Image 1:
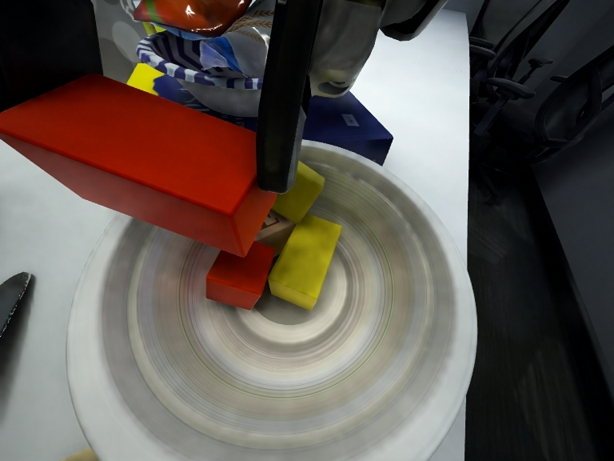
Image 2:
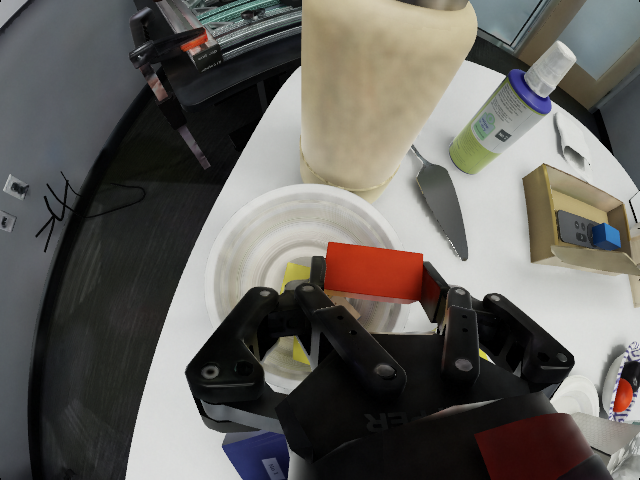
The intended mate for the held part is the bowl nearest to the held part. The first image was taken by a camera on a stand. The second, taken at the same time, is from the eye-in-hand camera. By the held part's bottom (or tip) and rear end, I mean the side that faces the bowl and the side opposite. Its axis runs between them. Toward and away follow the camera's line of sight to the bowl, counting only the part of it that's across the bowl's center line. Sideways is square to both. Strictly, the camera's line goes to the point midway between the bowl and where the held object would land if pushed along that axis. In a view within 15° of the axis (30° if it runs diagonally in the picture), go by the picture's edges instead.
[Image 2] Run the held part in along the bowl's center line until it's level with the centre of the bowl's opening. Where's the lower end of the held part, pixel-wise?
x=364, y=281

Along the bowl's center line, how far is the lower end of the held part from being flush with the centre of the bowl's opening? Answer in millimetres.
14.6 mm

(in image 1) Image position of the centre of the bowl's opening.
x=293, y=233

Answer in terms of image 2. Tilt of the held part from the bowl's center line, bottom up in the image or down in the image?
down

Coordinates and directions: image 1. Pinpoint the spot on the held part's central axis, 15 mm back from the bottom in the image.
x=171, y=168

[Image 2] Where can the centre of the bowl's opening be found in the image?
x=309, y=283

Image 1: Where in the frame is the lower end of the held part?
x=190, y=198

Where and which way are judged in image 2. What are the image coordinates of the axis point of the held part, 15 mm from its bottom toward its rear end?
x=372, y=274

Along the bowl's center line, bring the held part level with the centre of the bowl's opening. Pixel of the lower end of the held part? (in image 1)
x=204, y=221

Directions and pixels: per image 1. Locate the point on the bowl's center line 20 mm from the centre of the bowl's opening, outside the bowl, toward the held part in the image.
x=295, y=202

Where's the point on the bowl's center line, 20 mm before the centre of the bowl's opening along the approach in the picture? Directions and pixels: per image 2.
x=309, y=281

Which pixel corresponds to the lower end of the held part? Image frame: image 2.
x=368, y=278

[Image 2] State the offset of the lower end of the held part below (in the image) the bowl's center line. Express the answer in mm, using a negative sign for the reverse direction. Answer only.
-2.1

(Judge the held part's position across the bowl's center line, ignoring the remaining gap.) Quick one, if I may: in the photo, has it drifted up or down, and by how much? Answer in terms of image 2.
Up, 2.1 mm

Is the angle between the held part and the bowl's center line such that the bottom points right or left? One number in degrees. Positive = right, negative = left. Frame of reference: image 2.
+5.4

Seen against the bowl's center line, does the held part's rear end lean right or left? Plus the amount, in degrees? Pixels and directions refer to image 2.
5.4° left

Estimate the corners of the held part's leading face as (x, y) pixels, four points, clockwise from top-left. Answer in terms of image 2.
x=328, y=252, x=411, y=263, x=409, y=304, x=322, y=294

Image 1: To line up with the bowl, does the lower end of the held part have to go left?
no

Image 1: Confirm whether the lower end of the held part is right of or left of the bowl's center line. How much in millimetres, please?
35.4 mm left
